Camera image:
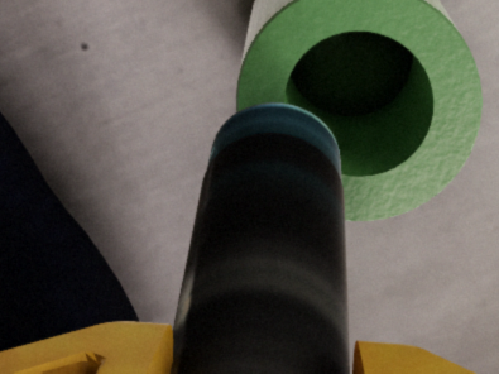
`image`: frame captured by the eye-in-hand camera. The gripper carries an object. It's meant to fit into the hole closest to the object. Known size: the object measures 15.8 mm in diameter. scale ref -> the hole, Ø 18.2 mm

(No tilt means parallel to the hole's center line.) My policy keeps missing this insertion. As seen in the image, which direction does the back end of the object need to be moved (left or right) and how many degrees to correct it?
Right, 2 degrees

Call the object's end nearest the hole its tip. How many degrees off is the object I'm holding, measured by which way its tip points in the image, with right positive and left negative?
2°

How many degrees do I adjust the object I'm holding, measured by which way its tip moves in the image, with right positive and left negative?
-2°

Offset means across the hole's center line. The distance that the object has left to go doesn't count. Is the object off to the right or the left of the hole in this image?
The left

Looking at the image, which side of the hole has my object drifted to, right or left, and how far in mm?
Left, 10 mm

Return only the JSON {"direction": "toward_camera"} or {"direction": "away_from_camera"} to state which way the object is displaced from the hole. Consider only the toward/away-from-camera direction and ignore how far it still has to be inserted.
{"direction": "away_from_camera"}

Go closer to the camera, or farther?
Closer.

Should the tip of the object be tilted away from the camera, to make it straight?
Yes

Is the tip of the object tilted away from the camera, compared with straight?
No
